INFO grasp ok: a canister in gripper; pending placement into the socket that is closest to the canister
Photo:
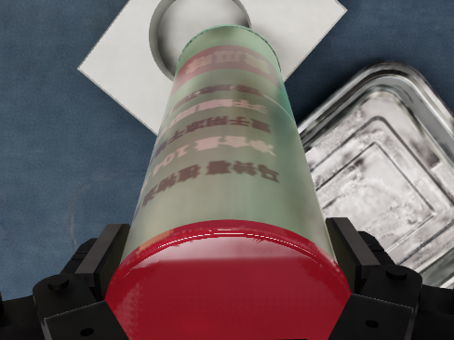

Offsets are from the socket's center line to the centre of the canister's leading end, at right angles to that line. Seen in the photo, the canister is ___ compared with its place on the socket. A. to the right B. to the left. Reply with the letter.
A
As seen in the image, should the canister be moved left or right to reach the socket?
Left
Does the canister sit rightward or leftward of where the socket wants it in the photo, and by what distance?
Rightward, 18.6 mm
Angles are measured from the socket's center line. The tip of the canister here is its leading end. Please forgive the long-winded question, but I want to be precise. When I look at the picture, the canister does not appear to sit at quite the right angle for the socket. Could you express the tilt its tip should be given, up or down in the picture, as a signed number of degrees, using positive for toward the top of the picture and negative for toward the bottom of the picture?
-19°
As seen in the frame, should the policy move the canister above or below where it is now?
Above
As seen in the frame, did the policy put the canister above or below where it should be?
Below
